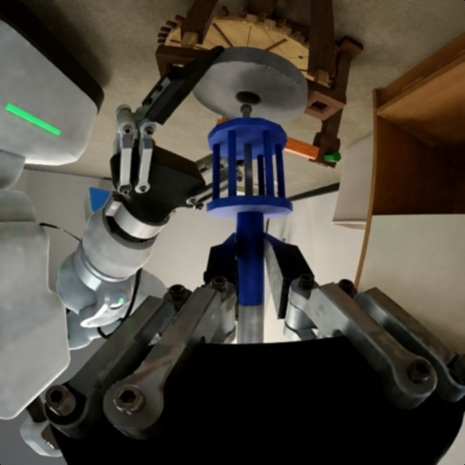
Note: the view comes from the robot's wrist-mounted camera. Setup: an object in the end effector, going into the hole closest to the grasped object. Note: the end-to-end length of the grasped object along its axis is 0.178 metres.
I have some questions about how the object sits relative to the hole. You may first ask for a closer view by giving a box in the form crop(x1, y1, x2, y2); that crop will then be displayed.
crop(180, 50, 280, 150)
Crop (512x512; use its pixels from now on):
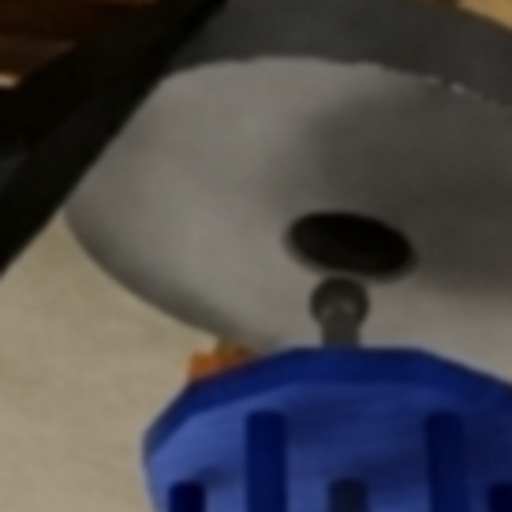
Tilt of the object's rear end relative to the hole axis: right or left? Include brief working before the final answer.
Leading end at x=338, y=281
20 mm back along its center line: x=343, y=405
If it were straight, that would be at x=310, y=410
The difference has a component of 30.9 px right
At about 7.91 px/mm, that's 30.9 / 7.91 = 3.9 mm
Its rear end leans asin(3.9 / 20) = 11° that way, so its leading end points left
Answer: right
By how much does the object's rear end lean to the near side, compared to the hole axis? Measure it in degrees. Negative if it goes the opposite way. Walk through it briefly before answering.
If it were straight, the object would be seen about 60° from end-on
It's seen about 53° from end-on
Its rear end leans 60 - 53 = 7° to the near side, so its leading end points to the far side
Answer: 7
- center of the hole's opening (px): x=349, y=249
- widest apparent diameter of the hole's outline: 130 px
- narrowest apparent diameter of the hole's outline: 64 px
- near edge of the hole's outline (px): x=356, y=216
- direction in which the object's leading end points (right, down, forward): [-0.01, -1.00, 0.08]
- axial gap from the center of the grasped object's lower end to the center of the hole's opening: 5.4 mm
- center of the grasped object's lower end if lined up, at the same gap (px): x=342, y=281
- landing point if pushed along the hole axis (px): x=345, y=249
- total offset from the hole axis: 0.6 mm
